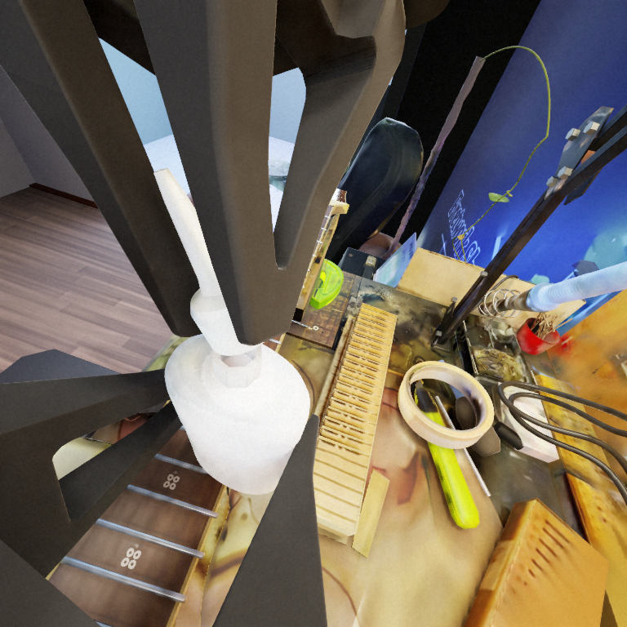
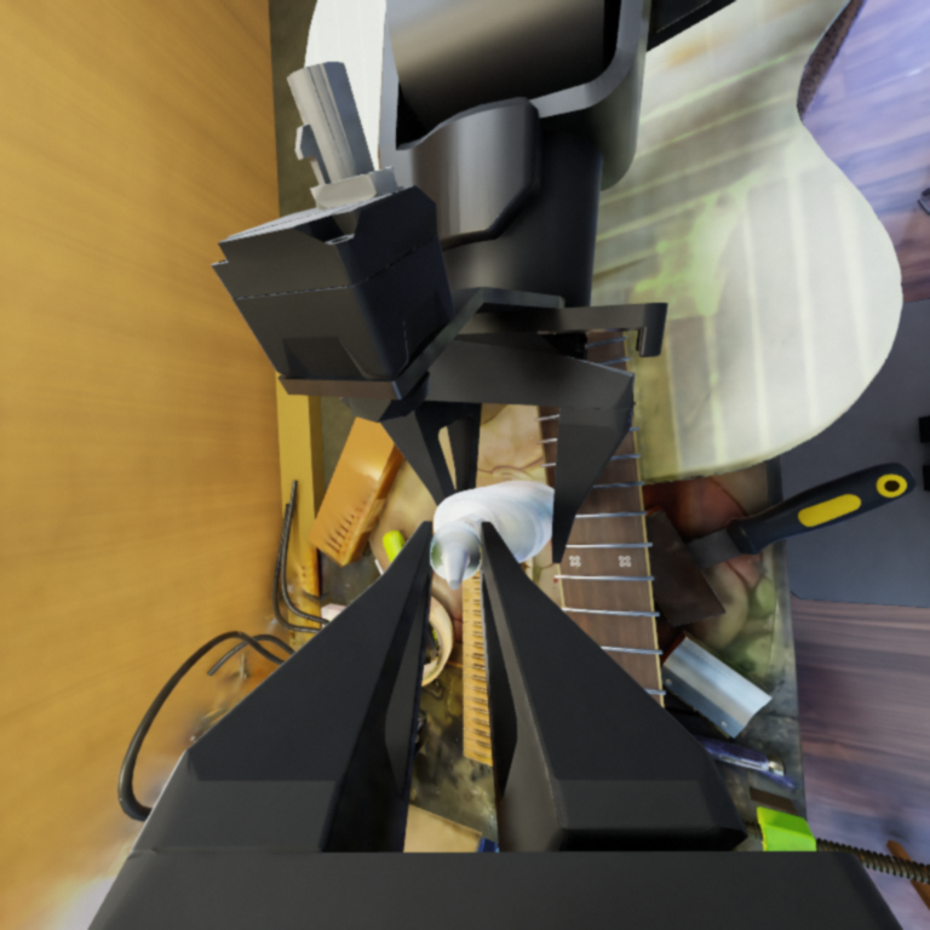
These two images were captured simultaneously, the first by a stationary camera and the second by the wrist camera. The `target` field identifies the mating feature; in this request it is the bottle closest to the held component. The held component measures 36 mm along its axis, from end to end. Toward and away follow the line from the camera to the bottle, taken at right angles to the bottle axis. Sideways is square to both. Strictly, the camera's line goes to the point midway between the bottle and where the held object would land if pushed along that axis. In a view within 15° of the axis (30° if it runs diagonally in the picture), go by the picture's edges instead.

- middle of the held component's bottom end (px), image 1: (243, 329)
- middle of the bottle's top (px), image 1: (237, 351)
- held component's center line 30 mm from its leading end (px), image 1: (178, 203)
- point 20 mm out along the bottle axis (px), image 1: (235, 293)
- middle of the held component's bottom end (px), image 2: (456, 546)
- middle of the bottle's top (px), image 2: (464, 534)
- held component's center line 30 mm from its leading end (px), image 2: (454, 576)
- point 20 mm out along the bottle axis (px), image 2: (436, 547)
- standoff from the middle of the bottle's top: 6 mm
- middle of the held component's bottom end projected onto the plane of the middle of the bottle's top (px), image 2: (463, 542)
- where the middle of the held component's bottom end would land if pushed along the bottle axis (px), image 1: (243, 344)
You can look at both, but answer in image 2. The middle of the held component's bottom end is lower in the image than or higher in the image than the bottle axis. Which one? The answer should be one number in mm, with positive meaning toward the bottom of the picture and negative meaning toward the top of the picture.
2
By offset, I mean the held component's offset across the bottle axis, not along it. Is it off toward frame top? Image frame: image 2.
No
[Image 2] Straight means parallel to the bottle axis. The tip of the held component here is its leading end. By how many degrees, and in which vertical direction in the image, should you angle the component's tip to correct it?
12° down
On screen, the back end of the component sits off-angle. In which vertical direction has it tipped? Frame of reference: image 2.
Down
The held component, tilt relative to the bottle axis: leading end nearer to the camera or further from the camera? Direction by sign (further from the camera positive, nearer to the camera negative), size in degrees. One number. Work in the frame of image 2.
22
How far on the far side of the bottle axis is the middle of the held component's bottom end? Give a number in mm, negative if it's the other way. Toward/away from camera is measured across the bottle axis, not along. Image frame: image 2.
1
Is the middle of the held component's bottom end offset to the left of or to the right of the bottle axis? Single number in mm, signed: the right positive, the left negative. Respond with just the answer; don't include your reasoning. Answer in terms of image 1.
2
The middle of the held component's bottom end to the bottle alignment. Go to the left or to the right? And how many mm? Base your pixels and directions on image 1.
left, 2 mm
